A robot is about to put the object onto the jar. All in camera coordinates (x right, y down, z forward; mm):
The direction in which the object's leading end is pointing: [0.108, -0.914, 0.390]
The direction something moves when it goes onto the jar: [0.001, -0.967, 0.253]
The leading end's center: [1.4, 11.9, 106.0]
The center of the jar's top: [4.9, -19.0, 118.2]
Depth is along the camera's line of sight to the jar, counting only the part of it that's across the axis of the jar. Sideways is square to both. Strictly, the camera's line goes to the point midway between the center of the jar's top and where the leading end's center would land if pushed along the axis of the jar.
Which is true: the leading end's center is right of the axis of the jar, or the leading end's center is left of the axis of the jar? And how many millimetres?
Left, 3 mm

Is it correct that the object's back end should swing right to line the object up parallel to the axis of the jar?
Yes

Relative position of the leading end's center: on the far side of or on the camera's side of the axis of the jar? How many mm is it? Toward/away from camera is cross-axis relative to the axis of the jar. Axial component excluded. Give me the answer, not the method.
Camera's side, 4 mm

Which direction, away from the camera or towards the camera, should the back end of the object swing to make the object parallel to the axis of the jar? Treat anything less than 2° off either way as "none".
Away
